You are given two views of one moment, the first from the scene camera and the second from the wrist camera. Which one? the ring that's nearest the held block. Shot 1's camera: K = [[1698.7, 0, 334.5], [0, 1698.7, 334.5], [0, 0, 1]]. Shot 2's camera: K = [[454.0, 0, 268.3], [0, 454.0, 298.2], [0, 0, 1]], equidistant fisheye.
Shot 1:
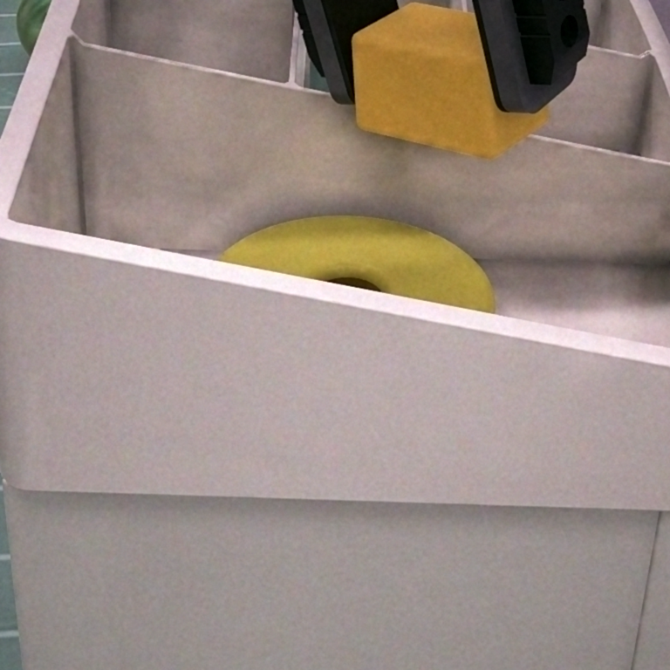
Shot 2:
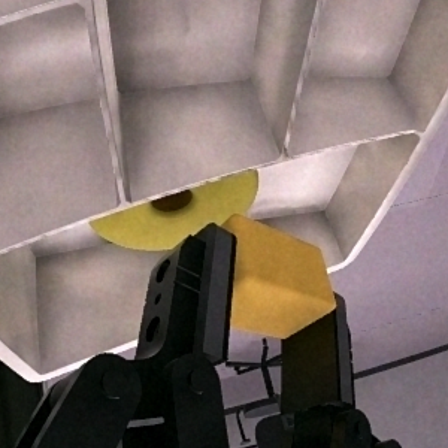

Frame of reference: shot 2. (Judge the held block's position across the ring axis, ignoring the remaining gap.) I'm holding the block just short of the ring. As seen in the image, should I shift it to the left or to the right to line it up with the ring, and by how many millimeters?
To the left, 23 mm
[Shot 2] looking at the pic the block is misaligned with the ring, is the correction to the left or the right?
to the left
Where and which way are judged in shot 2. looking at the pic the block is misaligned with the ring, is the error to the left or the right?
to the right
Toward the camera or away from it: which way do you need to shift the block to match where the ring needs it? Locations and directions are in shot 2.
Away
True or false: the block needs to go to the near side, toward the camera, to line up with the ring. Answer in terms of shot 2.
False
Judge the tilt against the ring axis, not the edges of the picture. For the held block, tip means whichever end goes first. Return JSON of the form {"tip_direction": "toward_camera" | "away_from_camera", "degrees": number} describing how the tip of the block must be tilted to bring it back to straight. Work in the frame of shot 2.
{"tip_direction": "toward_camera", "degrees": 5}
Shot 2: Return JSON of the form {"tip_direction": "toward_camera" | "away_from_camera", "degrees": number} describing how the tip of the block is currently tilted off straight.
{"tip_direction": "away_from_camera", "degrees": 5}
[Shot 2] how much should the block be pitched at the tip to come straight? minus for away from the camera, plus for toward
+5°
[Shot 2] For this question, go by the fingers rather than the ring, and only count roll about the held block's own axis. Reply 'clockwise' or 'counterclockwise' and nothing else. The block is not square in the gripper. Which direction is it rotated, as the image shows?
counterclockwise
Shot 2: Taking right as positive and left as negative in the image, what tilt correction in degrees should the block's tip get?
-5°
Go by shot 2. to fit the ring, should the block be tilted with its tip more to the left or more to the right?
left
